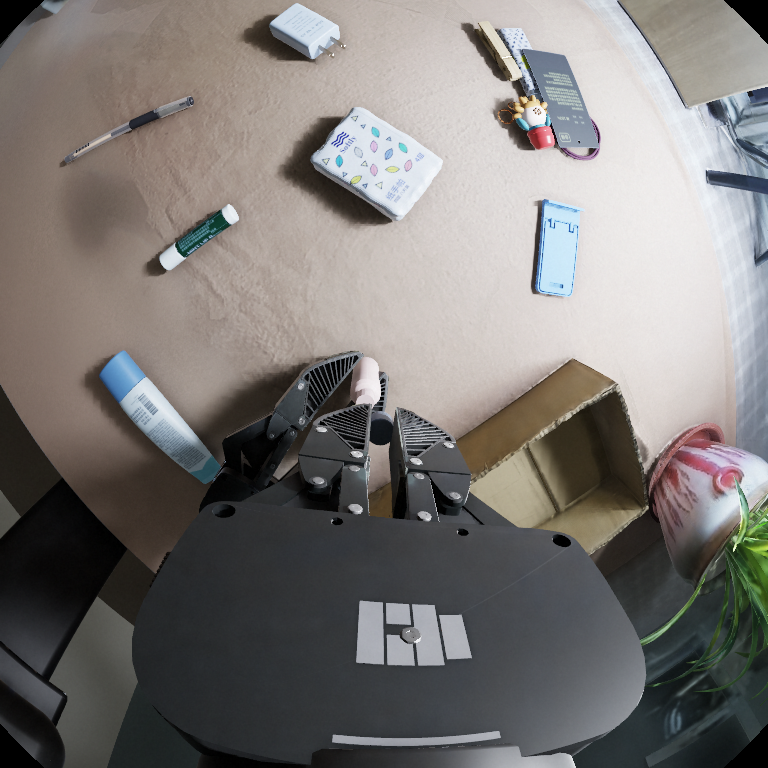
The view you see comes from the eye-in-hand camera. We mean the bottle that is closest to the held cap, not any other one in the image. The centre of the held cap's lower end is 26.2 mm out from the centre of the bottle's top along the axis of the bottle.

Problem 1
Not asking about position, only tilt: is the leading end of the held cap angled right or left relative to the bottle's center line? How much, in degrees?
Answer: Right, 1°
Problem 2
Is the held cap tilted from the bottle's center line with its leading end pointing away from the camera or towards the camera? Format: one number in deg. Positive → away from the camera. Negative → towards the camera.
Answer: 7
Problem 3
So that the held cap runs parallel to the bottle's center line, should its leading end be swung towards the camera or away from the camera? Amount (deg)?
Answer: Towards, 7°
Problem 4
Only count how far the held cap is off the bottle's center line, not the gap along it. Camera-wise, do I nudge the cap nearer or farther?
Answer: nearer
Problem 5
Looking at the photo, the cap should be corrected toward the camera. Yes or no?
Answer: Yes
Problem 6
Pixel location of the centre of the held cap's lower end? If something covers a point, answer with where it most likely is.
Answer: (380, 423)
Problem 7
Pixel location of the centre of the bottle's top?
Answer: (365, 403)
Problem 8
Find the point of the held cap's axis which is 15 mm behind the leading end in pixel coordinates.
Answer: (380, 432)
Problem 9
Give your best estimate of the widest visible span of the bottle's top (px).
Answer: 18 px
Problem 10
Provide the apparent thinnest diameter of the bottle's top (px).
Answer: 17 px
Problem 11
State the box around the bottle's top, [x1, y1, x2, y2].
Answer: [356, 394, 374, 411]
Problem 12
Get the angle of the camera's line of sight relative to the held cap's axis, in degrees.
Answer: 19°
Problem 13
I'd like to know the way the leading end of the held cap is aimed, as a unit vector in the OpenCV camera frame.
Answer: [-0.02, -0.22, 0.98]
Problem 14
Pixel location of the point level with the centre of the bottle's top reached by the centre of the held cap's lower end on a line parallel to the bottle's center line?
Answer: (378, 405)
